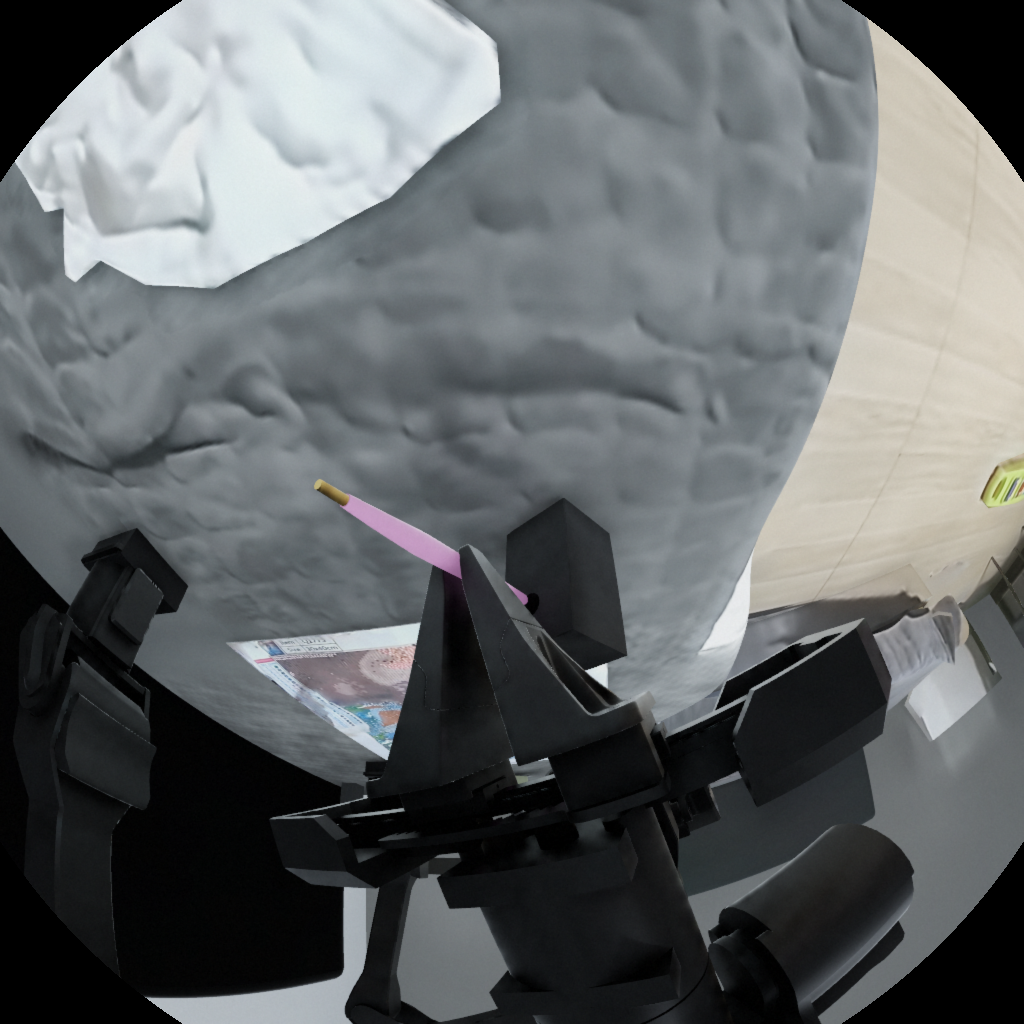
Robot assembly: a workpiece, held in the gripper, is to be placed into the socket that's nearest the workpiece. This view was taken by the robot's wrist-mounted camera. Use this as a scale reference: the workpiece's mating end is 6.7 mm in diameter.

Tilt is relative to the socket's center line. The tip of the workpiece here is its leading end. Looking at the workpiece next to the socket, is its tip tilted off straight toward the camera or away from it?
Its tip is tilted off away from the camera.

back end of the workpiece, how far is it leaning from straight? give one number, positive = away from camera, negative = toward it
-27.6°

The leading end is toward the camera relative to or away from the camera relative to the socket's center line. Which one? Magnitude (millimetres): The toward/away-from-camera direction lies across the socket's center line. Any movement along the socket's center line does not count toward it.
3.6 mm away

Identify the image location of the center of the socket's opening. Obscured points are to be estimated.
(529, 605)

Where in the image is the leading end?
(522, 600)

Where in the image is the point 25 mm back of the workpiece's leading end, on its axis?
(499, 587)

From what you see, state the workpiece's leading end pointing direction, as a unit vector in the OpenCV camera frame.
[0.40, 0.38, 0.84]

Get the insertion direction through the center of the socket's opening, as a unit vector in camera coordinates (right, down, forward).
[0.72, 0.49, 0.50]

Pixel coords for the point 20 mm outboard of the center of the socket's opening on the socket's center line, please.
(496, 588)

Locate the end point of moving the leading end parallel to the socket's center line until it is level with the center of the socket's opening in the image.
(526, 601)
